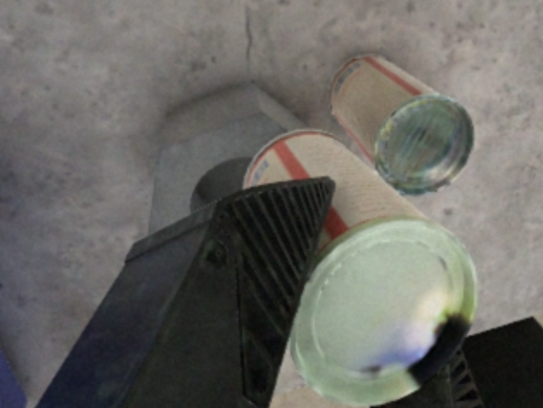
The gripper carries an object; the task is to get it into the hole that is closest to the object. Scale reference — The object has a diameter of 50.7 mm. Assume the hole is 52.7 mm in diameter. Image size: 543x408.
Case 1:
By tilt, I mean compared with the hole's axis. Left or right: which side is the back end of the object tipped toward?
Right

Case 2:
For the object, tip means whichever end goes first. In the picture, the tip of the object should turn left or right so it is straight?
right

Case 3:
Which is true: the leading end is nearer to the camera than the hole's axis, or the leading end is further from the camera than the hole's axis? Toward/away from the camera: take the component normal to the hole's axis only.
Nearer

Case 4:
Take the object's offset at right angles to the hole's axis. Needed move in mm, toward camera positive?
-25 mm

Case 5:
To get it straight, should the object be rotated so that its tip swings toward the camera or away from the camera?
Toward the camera

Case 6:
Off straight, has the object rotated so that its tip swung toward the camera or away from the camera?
Away from the camera
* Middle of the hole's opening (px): [243, 204]
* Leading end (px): [303, 187]
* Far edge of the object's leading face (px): [317, 239]
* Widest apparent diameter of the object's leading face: 123 px
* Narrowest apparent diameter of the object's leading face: 109 px
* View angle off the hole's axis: 30°
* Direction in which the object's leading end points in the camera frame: [-0.32, -0.20, 0.93]
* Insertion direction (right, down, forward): [-0.27, -0.31, 0.91]
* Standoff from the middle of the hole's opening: 44 mm
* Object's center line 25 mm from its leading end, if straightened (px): [317, 219]
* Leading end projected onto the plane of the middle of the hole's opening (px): [286, 146]
